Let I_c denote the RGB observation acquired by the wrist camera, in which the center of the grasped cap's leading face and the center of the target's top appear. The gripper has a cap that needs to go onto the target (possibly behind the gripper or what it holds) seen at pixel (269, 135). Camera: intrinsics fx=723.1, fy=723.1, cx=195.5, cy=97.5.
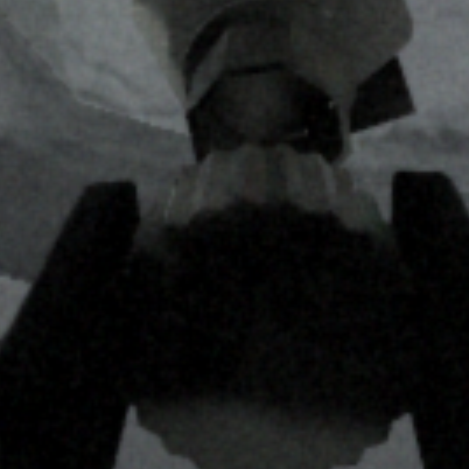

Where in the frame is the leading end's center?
x=263, y=268

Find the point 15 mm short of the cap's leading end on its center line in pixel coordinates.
x=262, y=330

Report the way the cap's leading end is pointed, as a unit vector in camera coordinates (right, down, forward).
[0.09, -0.21, 0.97]

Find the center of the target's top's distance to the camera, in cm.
11.8 cm

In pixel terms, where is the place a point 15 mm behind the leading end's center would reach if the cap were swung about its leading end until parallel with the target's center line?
x=261, y=366

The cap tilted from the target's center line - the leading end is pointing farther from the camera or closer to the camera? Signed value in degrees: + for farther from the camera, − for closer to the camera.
18

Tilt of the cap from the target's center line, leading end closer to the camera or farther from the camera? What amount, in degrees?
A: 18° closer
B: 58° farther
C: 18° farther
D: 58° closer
C

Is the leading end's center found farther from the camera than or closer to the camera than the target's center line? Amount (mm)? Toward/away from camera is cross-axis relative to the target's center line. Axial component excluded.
closer, 0.2 mm
